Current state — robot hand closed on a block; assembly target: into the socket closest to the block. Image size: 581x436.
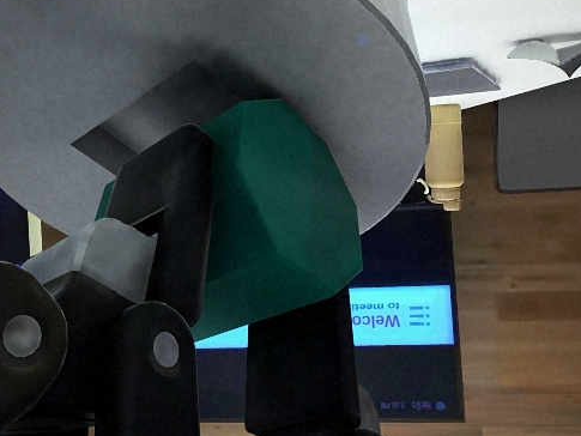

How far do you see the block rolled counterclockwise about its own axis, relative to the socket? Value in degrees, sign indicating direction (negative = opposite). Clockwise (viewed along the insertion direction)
1
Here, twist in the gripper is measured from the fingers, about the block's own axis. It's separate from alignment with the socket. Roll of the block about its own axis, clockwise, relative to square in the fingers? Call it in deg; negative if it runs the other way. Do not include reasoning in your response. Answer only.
-1
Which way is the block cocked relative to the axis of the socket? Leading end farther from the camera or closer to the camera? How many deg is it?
farther, 2°
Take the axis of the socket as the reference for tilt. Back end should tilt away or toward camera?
away
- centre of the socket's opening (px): (188, 153)
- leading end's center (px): (233, 159)
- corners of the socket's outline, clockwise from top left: (69, 144), (194, 58), (308, 161), (183, 221)
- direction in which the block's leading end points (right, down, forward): [0.09, -0.72, 0.69]
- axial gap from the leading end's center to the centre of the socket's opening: 2.5 mm
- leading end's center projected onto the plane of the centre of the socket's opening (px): (234, 151)
